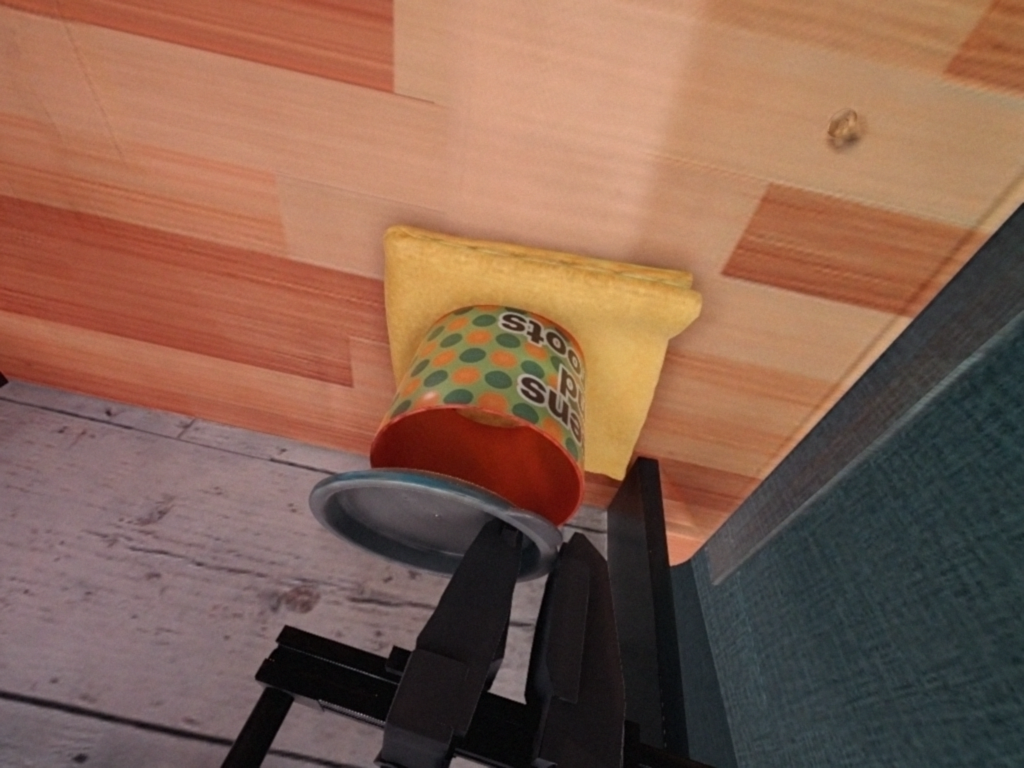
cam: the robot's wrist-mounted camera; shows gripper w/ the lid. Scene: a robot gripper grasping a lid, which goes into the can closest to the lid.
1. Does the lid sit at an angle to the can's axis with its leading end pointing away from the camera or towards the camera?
towards

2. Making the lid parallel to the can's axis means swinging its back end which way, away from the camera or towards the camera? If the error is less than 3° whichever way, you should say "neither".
towards

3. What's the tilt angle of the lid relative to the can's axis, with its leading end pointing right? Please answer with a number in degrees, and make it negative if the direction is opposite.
0

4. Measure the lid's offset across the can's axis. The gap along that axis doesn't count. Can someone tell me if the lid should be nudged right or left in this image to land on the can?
It should be nudged right.
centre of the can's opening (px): (474, 483)
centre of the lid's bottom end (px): (439, 516)
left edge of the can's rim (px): (372, 457)
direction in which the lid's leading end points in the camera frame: [0.18, -0.76, 0.63]

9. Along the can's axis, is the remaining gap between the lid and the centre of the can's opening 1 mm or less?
no
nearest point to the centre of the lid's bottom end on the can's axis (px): (465, 522)
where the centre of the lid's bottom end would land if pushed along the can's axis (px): (450, 478)
